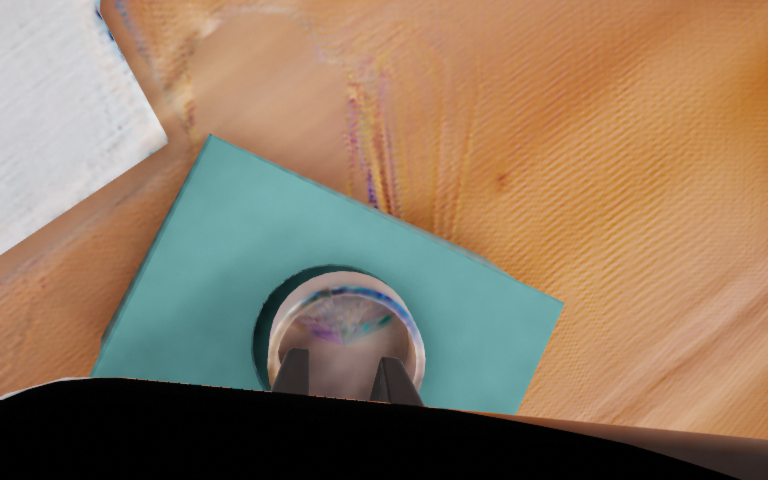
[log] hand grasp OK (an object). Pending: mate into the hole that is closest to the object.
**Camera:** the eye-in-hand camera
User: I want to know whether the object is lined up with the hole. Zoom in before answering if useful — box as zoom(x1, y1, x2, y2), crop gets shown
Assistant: zoom(200, 140, 540, 480)
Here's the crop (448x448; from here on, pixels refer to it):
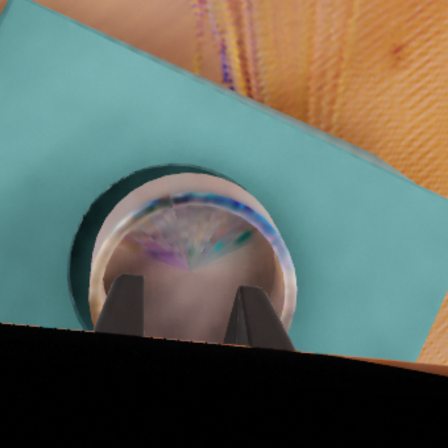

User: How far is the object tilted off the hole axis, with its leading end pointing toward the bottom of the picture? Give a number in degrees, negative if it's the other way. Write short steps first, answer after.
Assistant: Leading end at [188, 267]
10 mm back along its center line: [192, 288]
If it were straight, that would be at [192, 270]
The difference has a component of 18.7 px toward the bottom of the picture
At about 7.72 px/mm, that's 18.7 / 7.72 = 2.4 mm
Its back end leans asin(2.4 / 10) = 14° that way, so its leading end points toward the top of the picture
=> -14

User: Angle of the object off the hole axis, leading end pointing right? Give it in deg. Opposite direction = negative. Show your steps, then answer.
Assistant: Leading end at [188, 267]
10 mm back along its center line: [192, 288]
If it were straight, that would be at [192, 270]
The difference has a component of 0.5 px right
At about 7.67 px/mm, that's 0.5 / 7.67 = 0.1 mm
Its back end leans asin(0.1 / 10) = 1° that way, so its leading end points left
=> -1

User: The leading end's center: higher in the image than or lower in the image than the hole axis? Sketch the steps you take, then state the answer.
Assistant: Leading end at [188, 267], hole at [175, 270]
Gap along the axis ≈ 11.6 mm
Pushed straight in, it lands at [184, 264]
Its miss has a component of 6.7 px toward the top of the picture
Scale that way ≈ 6.77 px/mm
Offset = 6.7 / 6.77 = 1.0 mm
=> Higher

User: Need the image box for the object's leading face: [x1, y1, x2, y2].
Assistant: [92, 173, 283, 358]

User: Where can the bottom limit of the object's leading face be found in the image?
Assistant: [187, 359]

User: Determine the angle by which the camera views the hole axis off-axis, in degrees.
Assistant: 3°

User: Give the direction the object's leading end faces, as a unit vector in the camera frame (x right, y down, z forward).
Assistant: [-0.10, -0.17, 0.98]
